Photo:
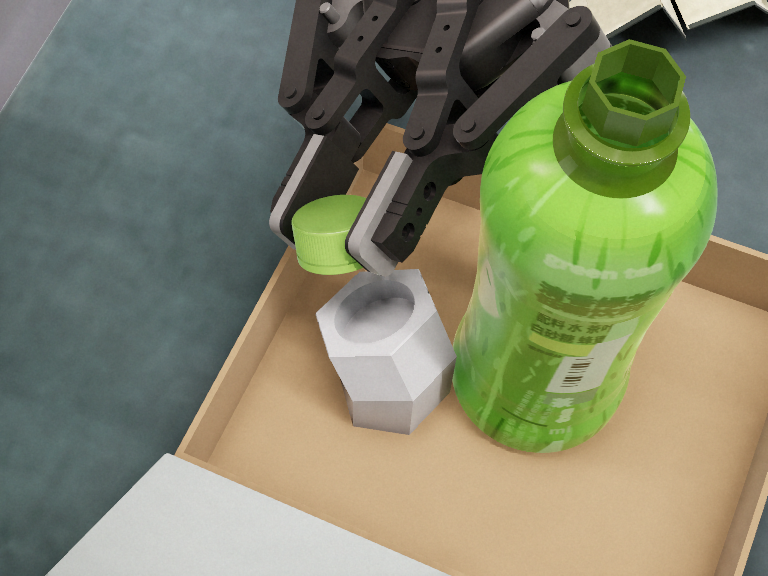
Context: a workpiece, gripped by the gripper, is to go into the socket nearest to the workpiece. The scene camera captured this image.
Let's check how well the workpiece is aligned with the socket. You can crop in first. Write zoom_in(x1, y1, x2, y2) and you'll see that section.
zoom_in(240, 160, 450, 370)
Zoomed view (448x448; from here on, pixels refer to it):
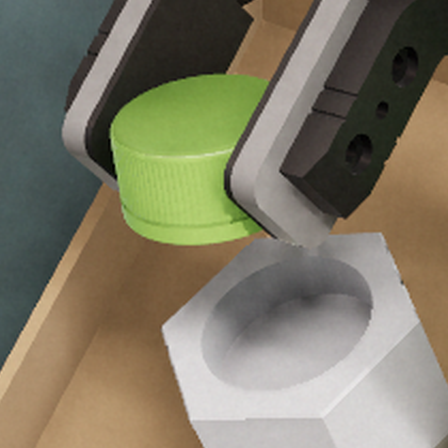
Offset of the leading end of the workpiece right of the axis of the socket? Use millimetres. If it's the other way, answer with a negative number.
-1.7
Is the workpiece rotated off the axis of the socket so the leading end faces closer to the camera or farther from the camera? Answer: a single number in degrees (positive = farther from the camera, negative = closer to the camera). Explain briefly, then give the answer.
If it were straight, the workpiece would be seen about 51° from end-on
It's seen about 62° from end-on
Its back end leans 62 - 51 = 11° farther from the camera, so its leading end points closer to the camera
Answer: -11
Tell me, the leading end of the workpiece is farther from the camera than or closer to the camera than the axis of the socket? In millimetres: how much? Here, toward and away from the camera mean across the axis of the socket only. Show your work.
Leading end at x=215, y=198, socket at x=286, y=322
Gap along the axis ≈ 32.0 mm
Pushed straight in, it lands at x=279, y=330
Its miss has a component of 3.8 px closer to the camera
Scale that way ≈ 3.92 px/mm
Offset = 3.8 / 3.92 = 1.0 mm
Answer: Closer, 1.0 mm
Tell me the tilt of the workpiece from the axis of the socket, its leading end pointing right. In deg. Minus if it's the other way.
-14
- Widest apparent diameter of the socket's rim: 181 px
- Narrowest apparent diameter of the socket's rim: 121 px
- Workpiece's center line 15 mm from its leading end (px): x=200, y=116
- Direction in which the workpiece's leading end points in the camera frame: [0.14, 0.86, 0.49]
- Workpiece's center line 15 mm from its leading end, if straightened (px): x=183, y=132
